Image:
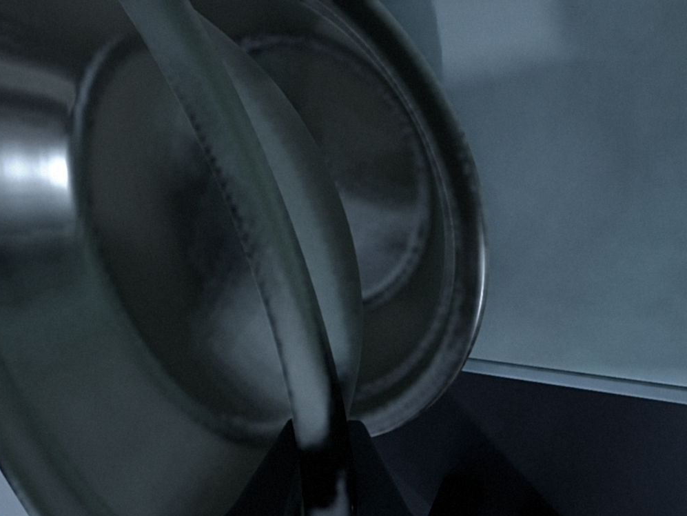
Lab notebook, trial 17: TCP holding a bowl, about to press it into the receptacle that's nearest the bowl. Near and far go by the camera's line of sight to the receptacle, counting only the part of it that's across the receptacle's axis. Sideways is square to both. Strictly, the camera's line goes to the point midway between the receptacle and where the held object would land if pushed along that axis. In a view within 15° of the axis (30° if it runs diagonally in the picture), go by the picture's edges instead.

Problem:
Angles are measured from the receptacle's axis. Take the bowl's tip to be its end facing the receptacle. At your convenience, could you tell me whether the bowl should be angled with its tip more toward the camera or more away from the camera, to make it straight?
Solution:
Away
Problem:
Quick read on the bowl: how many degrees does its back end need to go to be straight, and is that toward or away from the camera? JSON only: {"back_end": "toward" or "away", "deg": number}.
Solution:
{"back_end": "toward", "deg": 4}
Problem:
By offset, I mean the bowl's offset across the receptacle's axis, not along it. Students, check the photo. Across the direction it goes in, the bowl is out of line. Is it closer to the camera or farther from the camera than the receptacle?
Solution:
Closer
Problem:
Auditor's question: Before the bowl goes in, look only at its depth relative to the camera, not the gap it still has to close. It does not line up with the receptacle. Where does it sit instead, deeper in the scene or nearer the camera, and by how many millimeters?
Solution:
Nearer the camera, 23.5 mm
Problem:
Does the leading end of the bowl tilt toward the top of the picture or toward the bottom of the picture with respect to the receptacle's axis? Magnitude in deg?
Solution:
Down, 10°
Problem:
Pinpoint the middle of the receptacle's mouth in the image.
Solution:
(218, 234)
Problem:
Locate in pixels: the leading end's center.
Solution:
(196, 254)
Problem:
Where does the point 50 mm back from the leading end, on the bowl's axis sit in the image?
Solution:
(70, 300)
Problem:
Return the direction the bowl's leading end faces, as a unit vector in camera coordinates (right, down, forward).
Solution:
[0.61, -0.31, 0.73]
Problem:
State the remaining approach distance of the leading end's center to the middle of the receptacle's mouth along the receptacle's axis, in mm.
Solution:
35.3 mm
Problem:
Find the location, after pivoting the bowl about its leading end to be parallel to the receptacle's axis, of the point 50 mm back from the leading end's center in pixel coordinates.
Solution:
(88, 321)
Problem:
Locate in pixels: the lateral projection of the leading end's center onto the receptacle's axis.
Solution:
(163, 267)
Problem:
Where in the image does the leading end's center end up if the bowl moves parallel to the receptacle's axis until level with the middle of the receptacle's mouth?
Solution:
(251, 221)
